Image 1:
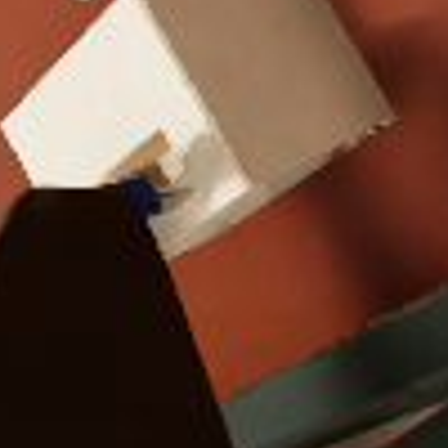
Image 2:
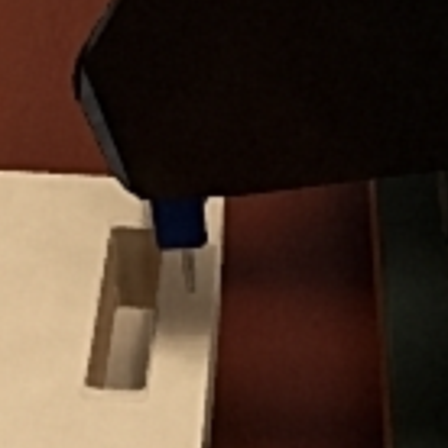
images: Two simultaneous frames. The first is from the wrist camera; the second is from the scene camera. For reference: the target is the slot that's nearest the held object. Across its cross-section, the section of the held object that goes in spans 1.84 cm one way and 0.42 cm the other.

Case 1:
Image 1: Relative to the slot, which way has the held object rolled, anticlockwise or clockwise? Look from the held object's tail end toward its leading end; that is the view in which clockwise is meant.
anticlockwise
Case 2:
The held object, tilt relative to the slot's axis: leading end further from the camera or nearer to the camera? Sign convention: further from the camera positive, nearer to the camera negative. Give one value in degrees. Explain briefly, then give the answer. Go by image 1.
If it were straight, the held object would be seen about 55° from end-on
It's seen about 50° from end-on
Its tail end leans 55 - 50 = 5° nearer to the camera, so its leading end points further from the camera
Answer: 5
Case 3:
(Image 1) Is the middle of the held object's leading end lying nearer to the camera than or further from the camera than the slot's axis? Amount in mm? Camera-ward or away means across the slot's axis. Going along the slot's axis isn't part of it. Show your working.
Image 1: leading end at [162, 218], slot at [130, 183]
Image 2: leading end at [191, 248], slot at [126, 303]
Let g be the gap along the axis, d the offset away from image 1's camera, and s the offset downward in image 1
s ≈ 4.7 mm
In image 1 it looks -1.5 mm out along the axis: 0.82 g + 0.57 d - 0.01 s = -1.5
In image 2 it looks 4.8 mm out along the axis: 0.66 g - 0.73 d - 0.2 s = 4.8
Solving: g = 2.3 mm, d = -5.8 mm
Answer: nearer, 5.8 mm
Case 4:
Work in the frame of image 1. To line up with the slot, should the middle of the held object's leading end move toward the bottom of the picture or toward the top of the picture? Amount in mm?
up, 4.7 mm
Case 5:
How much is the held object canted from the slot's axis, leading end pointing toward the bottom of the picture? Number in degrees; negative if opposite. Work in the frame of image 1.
8
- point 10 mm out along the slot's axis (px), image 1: [57, 217]
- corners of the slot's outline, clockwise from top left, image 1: [80, 195], [160, 126], [185, 170], [102, 234]
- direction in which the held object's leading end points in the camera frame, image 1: [0.78, -0.21, 0.59]
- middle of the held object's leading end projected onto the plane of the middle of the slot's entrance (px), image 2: [191, 264]
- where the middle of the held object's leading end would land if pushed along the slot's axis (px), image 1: [178, 210]
